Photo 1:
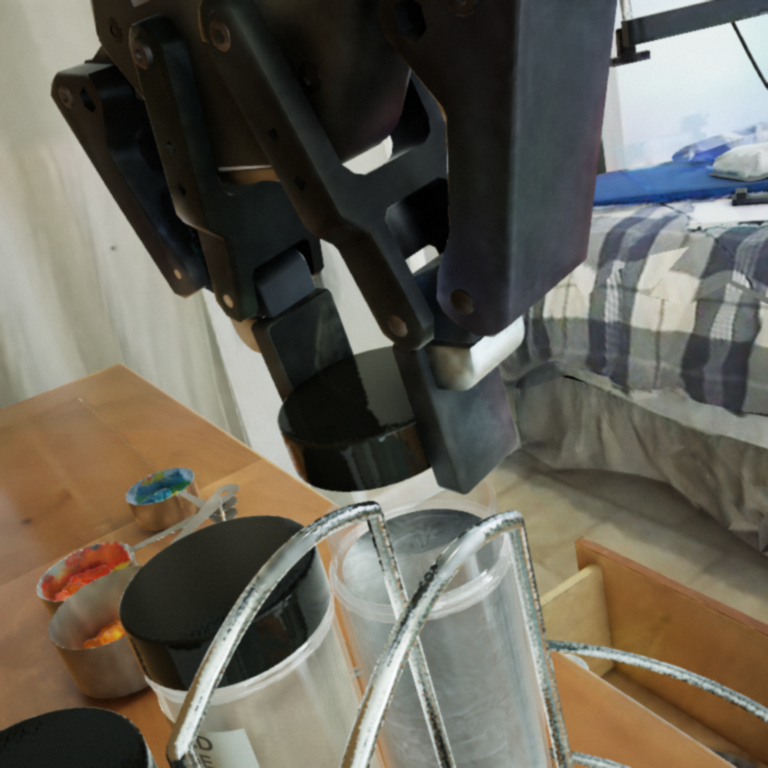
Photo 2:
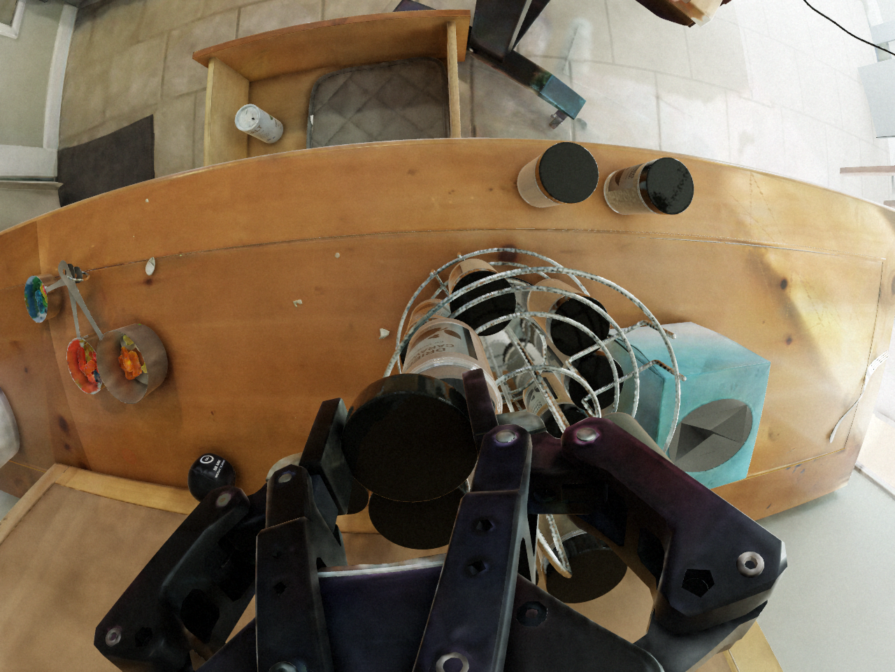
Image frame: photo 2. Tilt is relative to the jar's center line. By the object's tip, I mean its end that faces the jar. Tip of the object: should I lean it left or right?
Right.

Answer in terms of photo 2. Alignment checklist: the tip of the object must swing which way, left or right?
right

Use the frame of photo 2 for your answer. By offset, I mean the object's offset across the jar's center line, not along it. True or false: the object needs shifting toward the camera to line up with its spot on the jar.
False

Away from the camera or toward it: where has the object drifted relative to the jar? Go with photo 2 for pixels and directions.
Toward it

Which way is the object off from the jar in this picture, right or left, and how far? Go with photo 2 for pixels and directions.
Left, 13.5 mm

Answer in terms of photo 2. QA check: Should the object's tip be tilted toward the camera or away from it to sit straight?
The tip should be tilted 5° away from the camera.

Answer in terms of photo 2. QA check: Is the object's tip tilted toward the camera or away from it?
The tip is tilted 5° toward the camera.
